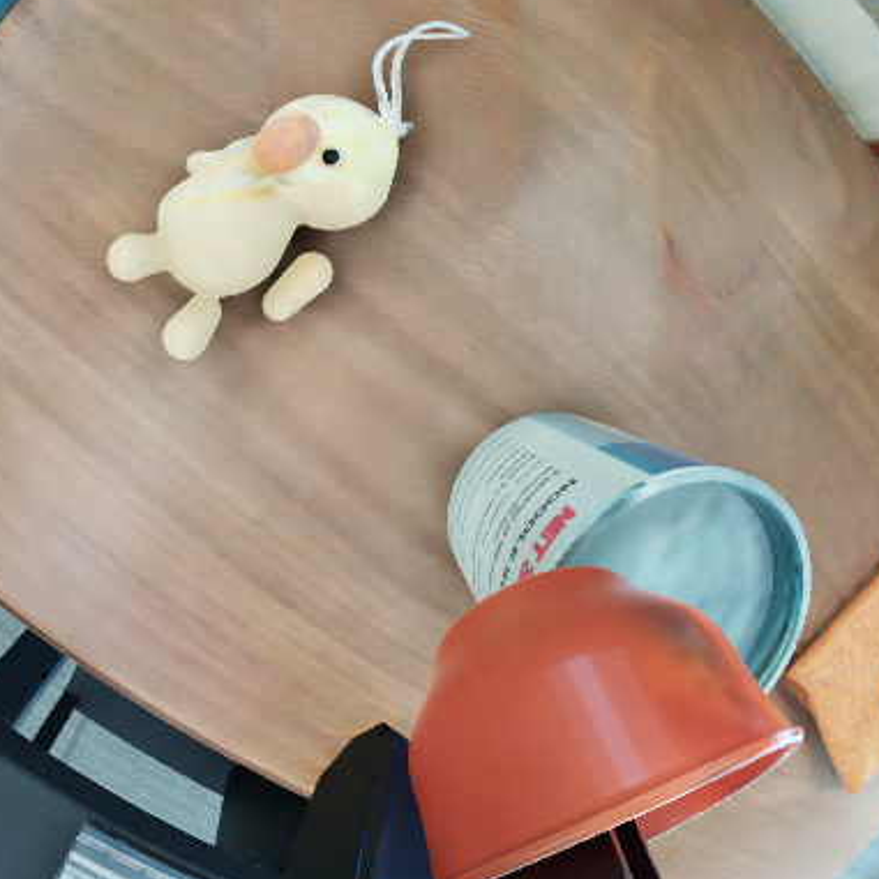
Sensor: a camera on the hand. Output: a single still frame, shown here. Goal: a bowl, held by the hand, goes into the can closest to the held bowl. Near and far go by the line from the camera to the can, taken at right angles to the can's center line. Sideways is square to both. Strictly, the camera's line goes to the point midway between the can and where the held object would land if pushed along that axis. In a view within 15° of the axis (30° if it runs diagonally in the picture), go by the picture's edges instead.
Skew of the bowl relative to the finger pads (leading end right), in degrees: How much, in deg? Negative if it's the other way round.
-9

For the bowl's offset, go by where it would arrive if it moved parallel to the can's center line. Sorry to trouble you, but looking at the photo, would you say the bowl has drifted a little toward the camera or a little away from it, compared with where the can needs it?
toward

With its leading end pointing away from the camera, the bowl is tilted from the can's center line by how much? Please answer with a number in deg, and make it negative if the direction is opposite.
-28

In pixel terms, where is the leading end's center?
[531, 625]

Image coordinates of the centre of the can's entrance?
[685, 638]

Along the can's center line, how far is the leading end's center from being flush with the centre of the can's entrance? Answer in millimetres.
12 mm

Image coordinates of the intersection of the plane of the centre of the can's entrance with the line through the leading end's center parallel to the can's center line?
[507, 589]
